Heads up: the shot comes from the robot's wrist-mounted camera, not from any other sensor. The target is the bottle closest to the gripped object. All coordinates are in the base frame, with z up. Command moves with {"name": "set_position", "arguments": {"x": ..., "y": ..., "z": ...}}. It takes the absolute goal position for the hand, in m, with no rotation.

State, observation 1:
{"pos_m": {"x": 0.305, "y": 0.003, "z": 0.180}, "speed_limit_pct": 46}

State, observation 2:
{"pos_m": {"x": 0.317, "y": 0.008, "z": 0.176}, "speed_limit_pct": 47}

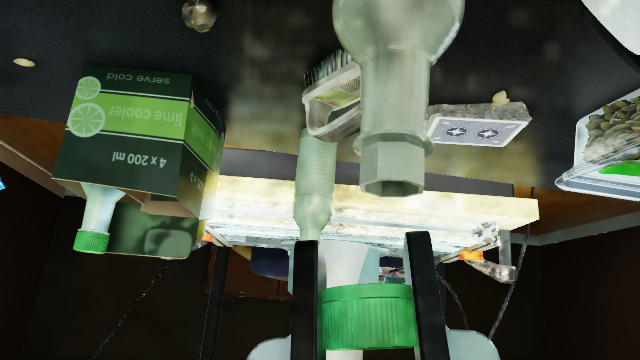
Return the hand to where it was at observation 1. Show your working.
Now at {"x": 0.317, "y": 0.008, "z": 0.176}
Move by {"x": -0.012, "y": -0.005, "z": 0.004}
x: 0.317 - 0.012 = 0.305
y: 0.008 - 0.005 = 0.003
z: 0.176 + 0.004 = 0.180
=> {"name": "set_position", "arguments": {"x": 0.305, "y": 0.003, "z": 0.180}}

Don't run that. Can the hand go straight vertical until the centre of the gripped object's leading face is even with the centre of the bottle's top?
{"name": "set_position", "arguments": {"x": 0.317, "y": 0.008, "z": 0.144}}

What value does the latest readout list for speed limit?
47%

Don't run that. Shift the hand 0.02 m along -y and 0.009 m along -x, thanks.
{"name": "set_position", "arguments": {"x": 0.308, "y": -0.012, "z": 0.176}}
